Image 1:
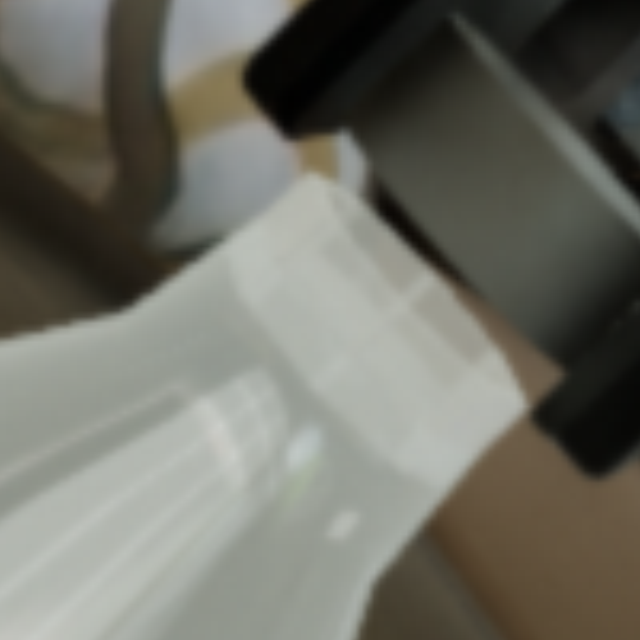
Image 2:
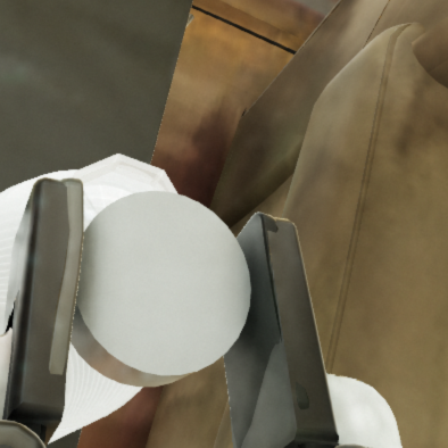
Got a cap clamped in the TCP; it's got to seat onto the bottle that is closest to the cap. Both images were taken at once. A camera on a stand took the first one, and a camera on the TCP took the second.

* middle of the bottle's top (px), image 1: (419, 288)
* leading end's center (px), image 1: (462, 243)
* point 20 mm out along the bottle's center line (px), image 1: (611, 108)
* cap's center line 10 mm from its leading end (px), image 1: (553, 160)
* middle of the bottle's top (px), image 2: (126, 214)
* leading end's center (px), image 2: (143, 296)
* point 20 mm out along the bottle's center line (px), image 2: (160, 170)
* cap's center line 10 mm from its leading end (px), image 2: (161, 280)
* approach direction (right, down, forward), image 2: [-0.34, 0.46, 0.82]
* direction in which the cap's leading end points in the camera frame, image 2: [-0.33, 0.45, 0.83]
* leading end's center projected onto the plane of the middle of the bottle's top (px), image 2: (138, 300)
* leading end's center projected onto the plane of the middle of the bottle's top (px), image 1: (437, 267)

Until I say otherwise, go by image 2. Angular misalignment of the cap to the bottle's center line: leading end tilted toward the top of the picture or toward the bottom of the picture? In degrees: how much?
1° up

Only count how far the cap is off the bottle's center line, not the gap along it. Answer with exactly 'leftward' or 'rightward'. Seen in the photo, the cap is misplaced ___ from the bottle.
rightward

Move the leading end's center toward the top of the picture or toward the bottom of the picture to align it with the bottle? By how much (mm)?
15.8 mm up

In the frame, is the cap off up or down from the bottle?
down

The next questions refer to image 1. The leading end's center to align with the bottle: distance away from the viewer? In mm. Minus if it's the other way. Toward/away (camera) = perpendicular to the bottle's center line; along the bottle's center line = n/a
-16.1

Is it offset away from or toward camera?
Away
